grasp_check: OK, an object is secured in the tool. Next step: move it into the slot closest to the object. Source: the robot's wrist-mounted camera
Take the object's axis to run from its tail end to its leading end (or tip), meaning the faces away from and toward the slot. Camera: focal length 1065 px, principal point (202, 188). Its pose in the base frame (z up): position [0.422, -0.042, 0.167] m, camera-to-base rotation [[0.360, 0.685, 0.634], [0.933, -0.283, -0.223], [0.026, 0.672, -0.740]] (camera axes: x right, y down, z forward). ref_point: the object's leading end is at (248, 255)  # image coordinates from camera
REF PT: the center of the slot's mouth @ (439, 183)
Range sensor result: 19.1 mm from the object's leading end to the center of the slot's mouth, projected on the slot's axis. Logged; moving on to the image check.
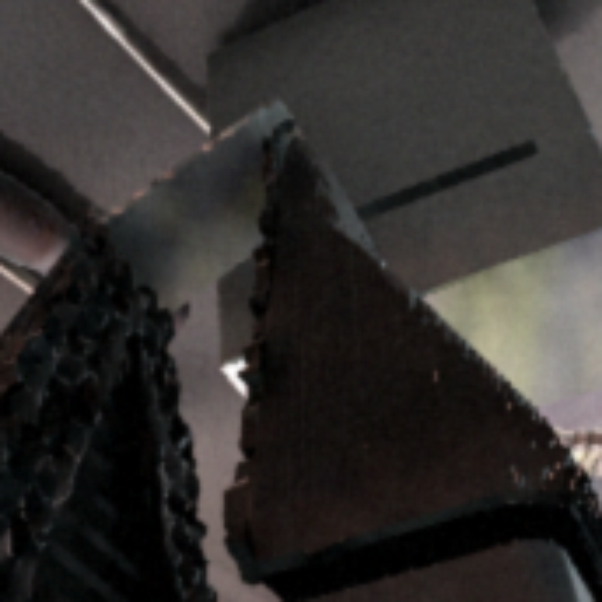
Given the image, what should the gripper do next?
Roll the object 22 degrees clockwise, as seen from its tail end. Move the object 29.8 mm to the right and 12.7 mm away from the viewer. Then guide it straight in.
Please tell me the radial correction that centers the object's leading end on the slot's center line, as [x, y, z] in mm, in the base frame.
[-3.1, 25.4, -19.8]
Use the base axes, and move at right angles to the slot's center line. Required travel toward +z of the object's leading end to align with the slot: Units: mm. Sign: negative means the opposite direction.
-19.8
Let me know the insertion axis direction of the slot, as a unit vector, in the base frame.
[0.99, 0.12, 0.00]
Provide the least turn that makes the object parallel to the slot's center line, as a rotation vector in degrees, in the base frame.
[0, 0, 0]
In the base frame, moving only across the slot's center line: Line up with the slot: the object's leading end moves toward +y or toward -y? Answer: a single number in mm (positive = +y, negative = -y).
25.4
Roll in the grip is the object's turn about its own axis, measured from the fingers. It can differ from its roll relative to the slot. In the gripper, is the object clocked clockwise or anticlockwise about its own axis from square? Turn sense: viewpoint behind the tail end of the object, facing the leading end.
Anticlockwise
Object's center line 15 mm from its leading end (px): (198, 187)
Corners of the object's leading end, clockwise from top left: (161, 313), (331, 191), (336, 196), (165, 320)
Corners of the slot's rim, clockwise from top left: (344, 212), (535, 138), (541, 152), (347, 226)
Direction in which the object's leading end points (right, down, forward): [0.47, 0.64, 0.61]
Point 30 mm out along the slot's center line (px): (368, 46)
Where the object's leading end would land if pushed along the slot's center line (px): (304, 331)
